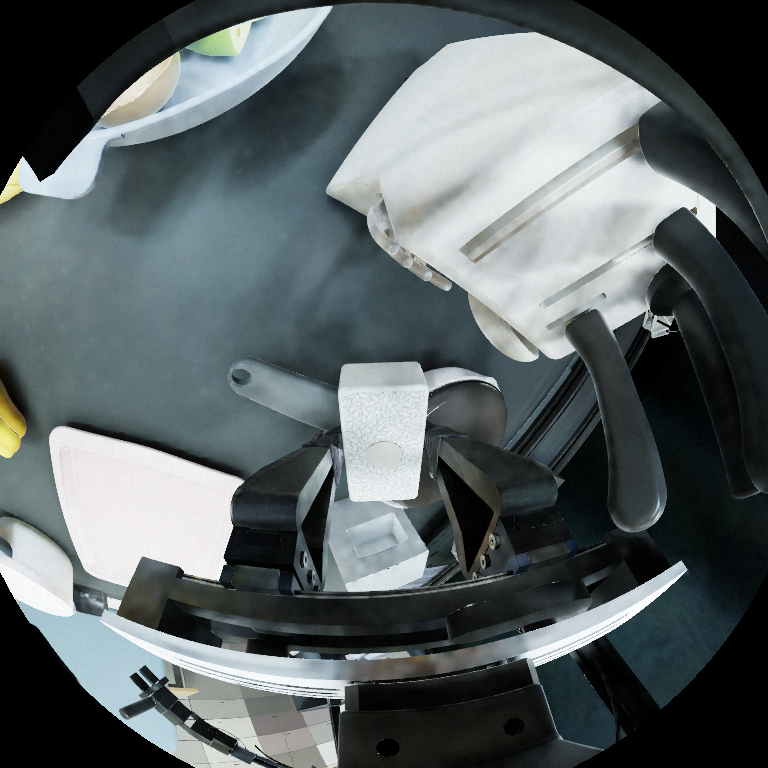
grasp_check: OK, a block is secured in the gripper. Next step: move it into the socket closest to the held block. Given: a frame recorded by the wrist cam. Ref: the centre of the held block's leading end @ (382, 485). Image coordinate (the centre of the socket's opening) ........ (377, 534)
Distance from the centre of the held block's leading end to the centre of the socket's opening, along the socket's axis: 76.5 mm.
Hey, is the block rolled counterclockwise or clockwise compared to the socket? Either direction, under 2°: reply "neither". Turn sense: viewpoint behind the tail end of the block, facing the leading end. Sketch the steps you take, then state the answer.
Across its leading end, its midline runs from (351, 486) to (414, 483)
Matched to the socket, that would run from (353, 495) to (410, 476)
So it's rolled about 21° clockwise
=> Clockwise
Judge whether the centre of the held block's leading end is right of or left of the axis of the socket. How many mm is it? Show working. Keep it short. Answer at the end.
Leading end at (382, 485), socket at (377, 534)
Gap along the axis ≈ 76.5 mm
Pushed straight in, it lands at (385, 544)
Its miss has a component of 7.6 px right
Scale that way ≈ 1.31 px/mm
Offset = 7.6 / 1.31 = 5.8 mm
=> Right, 5.8 mm
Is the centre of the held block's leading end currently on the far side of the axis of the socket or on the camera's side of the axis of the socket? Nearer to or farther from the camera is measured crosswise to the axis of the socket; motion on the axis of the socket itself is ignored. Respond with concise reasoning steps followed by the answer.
Leading end at (382, 485), socket at (377, 534)
Gap along the axis ≈ 76.5 mm
Pushed straight in, it lands at (385, 544)
Its miss has a component of 9.6 px towards the camera
Scale that way ≈ 1.12 px/mm
Offset = 9.6 / 1.12 = 8.6 mm
=> Camera's side
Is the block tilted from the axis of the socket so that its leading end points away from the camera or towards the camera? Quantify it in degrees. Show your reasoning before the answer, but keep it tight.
If it were straight, the block would be seen about 37° from end-on
It's seen about 40° from end-on
Its tail end leans 40 - 37 = 3° away from the camera, so its leading end points towards the camera
=> Towards, 3°
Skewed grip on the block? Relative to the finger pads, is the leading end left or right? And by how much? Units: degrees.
Right, 1°
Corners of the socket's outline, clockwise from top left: (345, 529), (393, 511), (409, 539), (358, 559)
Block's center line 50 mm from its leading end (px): (381, 414)
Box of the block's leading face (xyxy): [351, 469, 416, 503]
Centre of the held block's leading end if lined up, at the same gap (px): (372, 474)
